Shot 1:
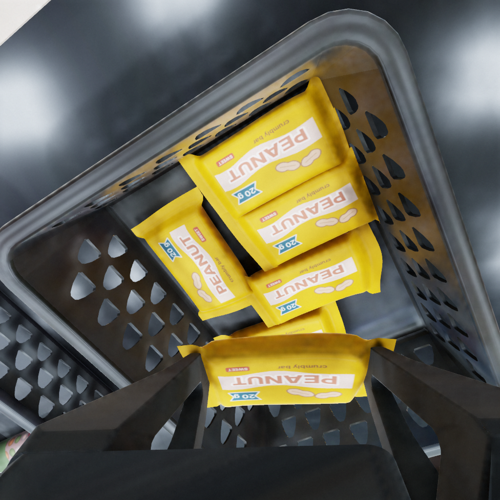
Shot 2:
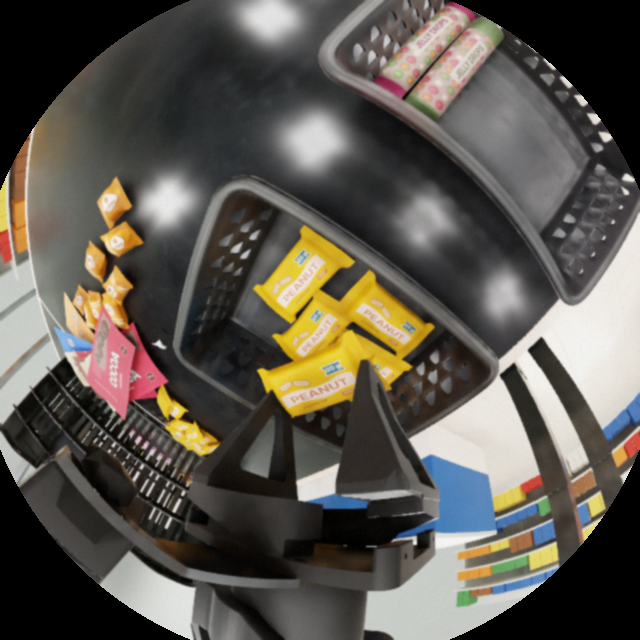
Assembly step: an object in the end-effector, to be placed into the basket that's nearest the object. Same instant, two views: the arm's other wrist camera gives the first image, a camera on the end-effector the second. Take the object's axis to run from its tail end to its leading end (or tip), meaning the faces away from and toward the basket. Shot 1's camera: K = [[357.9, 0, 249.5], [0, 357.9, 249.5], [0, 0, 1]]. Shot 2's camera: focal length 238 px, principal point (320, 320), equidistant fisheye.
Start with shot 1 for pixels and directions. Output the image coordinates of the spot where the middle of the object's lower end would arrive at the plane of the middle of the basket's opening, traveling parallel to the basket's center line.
(284, 351)
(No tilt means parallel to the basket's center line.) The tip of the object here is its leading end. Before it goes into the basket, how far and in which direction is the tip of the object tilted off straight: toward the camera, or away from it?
8° toward the camera
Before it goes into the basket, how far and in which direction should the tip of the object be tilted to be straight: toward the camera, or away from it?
8° away from the camera
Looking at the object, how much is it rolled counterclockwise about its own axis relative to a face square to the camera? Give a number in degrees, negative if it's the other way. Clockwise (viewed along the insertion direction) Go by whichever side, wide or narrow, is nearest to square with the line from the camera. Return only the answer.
+2
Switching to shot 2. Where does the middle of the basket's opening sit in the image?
(317, 372)
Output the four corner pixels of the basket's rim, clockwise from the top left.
(230, 181), (496, 373), (361, 457), (177, 357)
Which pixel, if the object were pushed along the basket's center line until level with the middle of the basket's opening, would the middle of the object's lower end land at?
(320, 372)
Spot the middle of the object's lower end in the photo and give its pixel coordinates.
(319, 376)
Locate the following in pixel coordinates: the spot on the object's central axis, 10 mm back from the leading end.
(315, 386)
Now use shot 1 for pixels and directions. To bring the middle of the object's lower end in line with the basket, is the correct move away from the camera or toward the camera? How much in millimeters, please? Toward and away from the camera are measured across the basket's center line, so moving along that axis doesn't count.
1.1 mm away
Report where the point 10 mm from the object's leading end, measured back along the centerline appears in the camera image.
(285, 380)
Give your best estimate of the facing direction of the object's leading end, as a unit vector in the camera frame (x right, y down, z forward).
[0.04, -0.61, 0.79]
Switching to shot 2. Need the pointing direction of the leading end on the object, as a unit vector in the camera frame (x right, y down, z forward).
[0.23, -0.40, 0.89]
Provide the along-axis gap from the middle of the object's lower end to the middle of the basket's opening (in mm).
3.2
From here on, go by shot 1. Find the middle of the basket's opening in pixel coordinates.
(288, 353)
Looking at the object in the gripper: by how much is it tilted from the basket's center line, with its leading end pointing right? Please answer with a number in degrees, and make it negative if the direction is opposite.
+1
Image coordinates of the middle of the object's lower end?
(284, 357)
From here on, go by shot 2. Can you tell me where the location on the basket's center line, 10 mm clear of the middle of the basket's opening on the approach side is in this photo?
(314, 383)
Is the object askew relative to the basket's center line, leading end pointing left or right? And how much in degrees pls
4° right
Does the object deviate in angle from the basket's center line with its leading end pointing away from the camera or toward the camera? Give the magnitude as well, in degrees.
7° away
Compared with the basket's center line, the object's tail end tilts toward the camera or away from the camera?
Toward
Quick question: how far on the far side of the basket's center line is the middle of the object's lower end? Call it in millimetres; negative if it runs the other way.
-0.4
